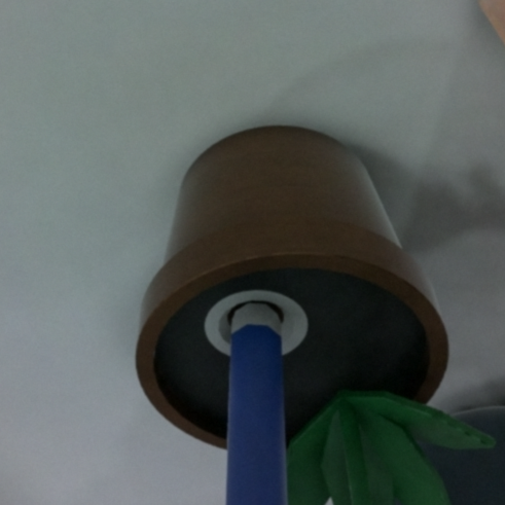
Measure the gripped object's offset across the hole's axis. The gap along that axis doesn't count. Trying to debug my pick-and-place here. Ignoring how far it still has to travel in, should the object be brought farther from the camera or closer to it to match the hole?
Farther

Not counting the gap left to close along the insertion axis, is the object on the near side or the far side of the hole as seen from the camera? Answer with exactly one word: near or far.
near

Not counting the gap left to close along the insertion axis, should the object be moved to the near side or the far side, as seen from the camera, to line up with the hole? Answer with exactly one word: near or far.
far

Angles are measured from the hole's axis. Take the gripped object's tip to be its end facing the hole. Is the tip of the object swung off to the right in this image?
Yes.

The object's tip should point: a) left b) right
a

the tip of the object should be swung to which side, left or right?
left

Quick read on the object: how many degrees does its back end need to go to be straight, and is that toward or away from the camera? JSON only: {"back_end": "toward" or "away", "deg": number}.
{"back_end": "away", "deg": 3}
